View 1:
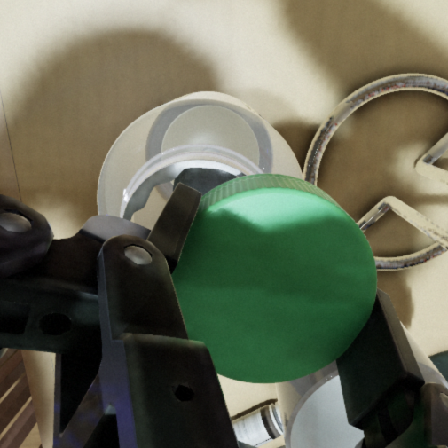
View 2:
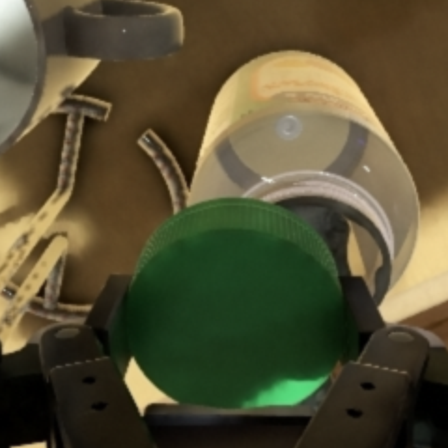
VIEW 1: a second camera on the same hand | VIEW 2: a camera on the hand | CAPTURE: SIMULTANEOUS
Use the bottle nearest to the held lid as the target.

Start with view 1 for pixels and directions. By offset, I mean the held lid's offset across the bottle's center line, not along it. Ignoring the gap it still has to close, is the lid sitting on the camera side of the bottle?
No
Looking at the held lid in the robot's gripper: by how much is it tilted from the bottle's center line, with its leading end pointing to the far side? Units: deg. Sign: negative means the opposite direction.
1
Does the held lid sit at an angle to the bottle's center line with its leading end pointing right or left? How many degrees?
0°
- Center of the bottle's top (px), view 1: [201, 237]
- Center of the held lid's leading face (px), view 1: [265, 267]
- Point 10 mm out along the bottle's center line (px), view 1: [200, 249]
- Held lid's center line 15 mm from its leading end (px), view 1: [270, 289]
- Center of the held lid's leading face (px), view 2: [235, 290]
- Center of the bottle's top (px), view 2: [307, 271]
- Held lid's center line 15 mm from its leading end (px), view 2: [234, 320]
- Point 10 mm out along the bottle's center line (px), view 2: [310, 289]
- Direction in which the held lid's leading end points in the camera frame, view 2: [0.06, -0.33, 0.94]
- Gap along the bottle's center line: 6 mm
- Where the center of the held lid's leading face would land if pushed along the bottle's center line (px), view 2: [236, 278]
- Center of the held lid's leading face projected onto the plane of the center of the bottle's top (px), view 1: [263, 259]
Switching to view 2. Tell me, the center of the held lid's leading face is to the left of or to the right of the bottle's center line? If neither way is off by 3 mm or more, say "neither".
Left
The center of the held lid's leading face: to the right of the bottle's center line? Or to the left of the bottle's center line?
Left
